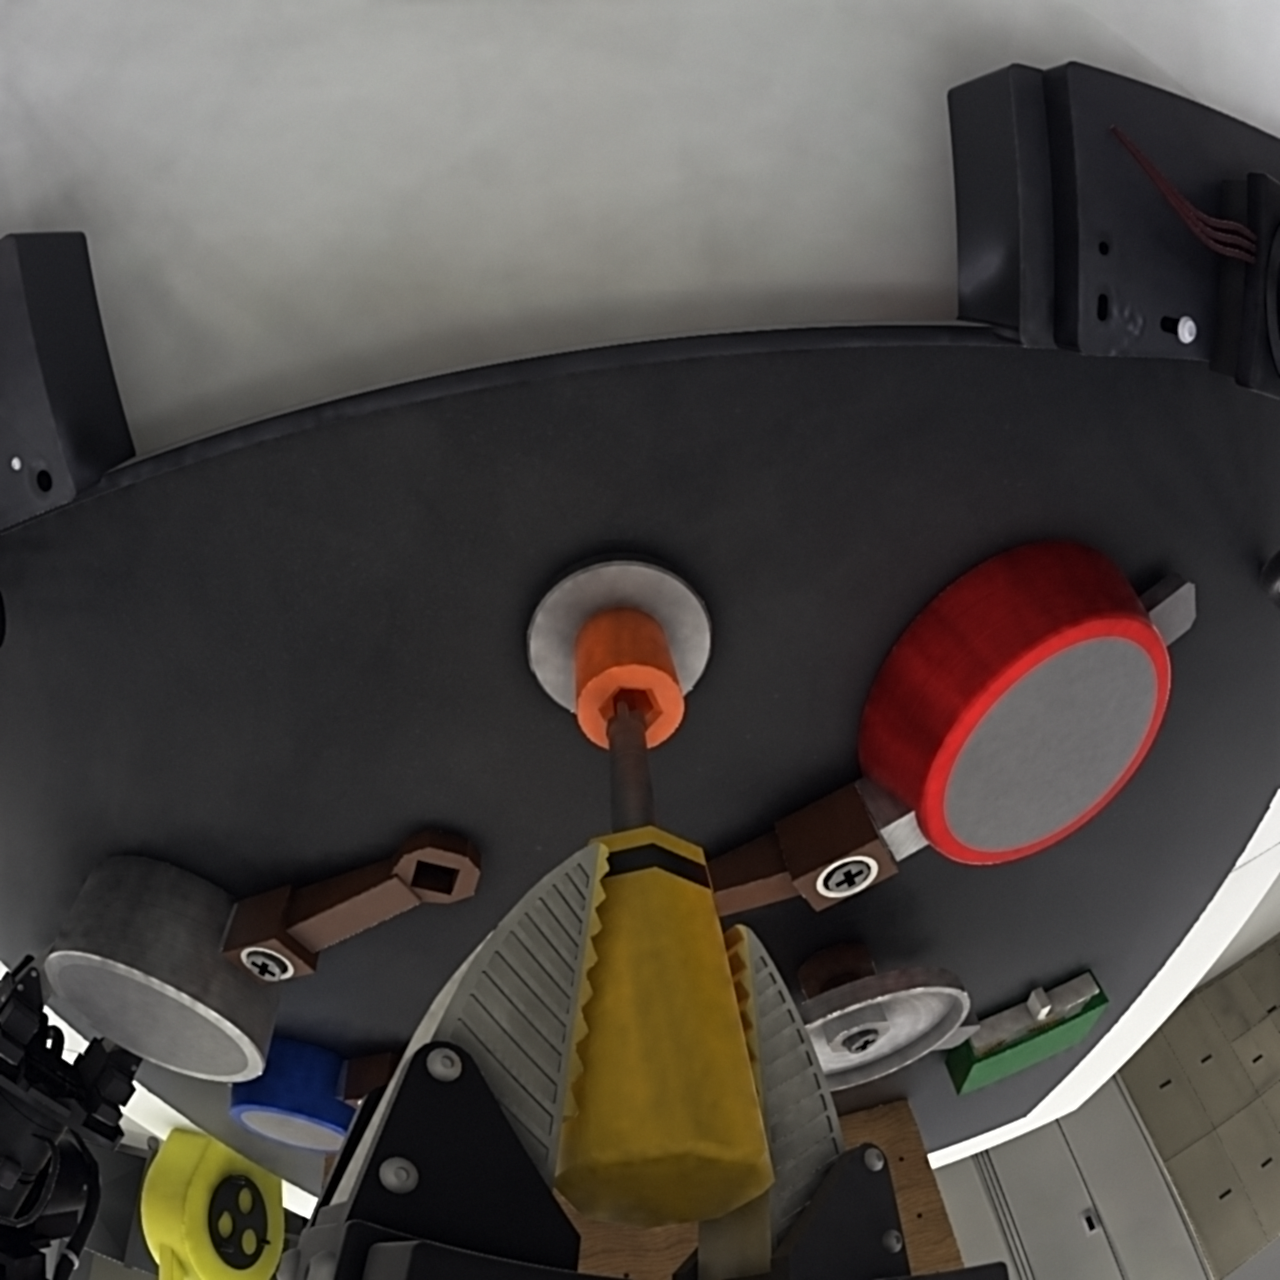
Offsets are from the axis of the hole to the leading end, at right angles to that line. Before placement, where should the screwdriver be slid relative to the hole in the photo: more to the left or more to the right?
It should be slid more to the right.
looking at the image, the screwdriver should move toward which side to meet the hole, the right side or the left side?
the right side
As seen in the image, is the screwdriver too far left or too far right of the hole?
Too far left
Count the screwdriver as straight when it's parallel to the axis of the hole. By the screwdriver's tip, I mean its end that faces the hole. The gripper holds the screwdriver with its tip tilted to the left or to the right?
The tip is tilted to the right.
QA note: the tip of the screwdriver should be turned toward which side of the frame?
Left
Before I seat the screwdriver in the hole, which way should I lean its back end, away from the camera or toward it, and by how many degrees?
Away from the camera, by 10 degrees.
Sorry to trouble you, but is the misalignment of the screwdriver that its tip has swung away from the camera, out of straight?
Yes
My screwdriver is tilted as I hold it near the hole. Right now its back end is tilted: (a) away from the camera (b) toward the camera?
b
